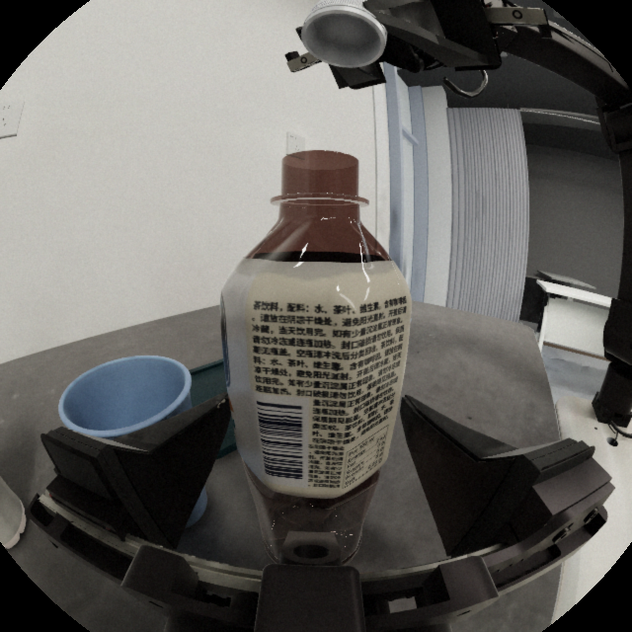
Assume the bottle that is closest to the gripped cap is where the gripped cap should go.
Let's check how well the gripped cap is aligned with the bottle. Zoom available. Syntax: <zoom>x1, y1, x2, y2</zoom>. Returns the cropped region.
<zoom>160, 0, 430, 270</zoom>
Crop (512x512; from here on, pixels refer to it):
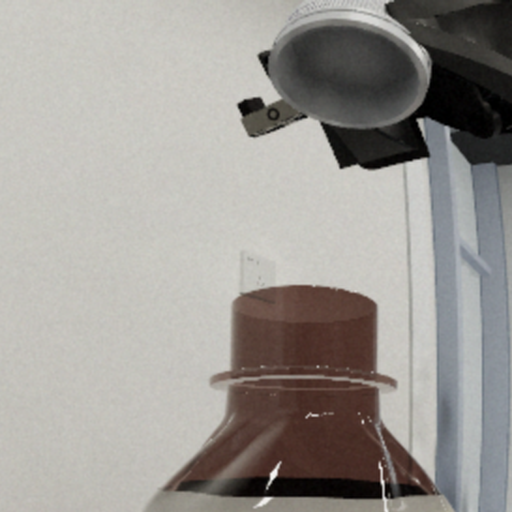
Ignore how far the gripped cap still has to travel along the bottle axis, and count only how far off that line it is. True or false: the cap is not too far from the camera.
True
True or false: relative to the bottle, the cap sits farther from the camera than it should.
False
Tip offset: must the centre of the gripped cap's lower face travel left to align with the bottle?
Yes
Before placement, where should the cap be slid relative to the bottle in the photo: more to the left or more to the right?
It should be slid more to the left.
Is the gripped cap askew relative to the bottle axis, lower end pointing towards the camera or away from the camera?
Towards
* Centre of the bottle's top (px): (304, 305)
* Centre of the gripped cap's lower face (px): (346, 78)
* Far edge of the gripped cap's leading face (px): (342, 127)
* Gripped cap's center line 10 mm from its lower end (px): (354, 53)
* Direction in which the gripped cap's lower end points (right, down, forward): [-0.20, 0.97, 0.11]
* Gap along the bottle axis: 50.2 mm
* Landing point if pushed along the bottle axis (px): (347, 303)
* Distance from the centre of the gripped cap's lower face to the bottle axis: 7.4 mm
